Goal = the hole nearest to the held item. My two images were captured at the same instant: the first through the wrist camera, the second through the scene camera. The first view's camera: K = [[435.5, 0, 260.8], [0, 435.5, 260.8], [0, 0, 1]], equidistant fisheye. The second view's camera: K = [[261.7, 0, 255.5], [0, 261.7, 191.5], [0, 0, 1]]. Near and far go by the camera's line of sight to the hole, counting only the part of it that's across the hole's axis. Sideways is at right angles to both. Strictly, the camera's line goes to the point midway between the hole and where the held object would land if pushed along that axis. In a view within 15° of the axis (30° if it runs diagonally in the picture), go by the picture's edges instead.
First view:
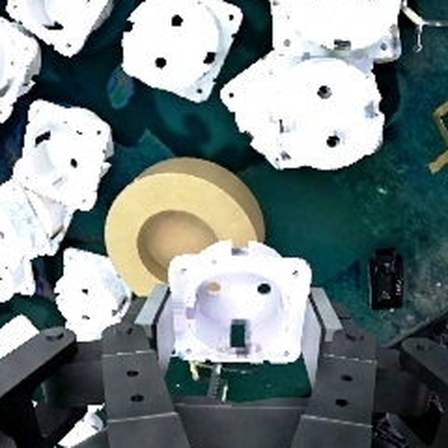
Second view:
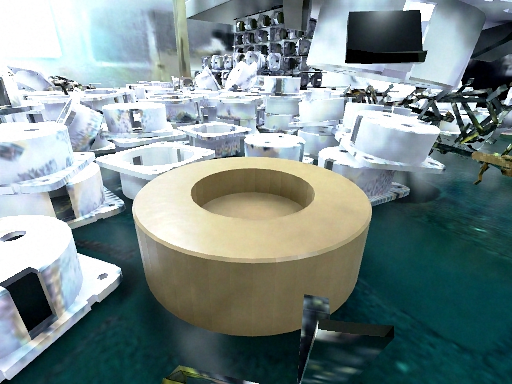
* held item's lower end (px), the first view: (239, 286)
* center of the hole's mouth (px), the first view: (178, 250)
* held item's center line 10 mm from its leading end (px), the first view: (238, 301)
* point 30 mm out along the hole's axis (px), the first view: (158, 285)
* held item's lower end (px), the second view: (374, 78)
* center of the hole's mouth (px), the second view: (253, 188)
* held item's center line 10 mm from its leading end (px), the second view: (387, 39)
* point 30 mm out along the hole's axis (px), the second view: (254, 97)
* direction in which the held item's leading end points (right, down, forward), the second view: [-0.16, 0.89, 0.42]
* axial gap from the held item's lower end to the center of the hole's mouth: 36 mm
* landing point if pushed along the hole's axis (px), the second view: (354, 188)
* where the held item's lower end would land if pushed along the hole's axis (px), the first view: (251, 243)
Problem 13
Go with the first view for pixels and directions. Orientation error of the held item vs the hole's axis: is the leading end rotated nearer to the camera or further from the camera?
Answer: further
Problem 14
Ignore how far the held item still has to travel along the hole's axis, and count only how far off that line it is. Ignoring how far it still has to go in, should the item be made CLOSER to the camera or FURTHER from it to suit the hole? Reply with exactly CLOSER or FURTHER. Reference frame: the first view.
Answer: FURTHER
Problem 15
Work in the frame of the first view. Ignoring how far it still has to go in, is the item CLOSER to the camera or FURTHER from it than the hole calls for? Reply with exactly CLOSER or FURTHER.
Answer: CLOSER
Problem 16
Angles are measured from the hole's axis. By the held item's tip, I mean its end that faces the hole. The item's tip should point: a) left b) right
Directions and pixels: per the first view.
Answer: b
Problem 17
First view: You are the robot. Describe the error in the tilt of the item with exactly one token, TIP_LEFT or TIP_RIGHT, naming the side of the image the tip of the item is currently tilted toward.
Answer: TIP_LEFT
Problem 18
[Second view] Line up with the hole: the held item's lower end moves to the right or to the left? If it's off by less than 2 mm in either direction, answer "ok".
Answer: left
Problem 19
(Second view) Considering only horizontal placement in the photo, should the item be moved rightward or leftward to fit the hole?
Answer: It should be moved leftward.
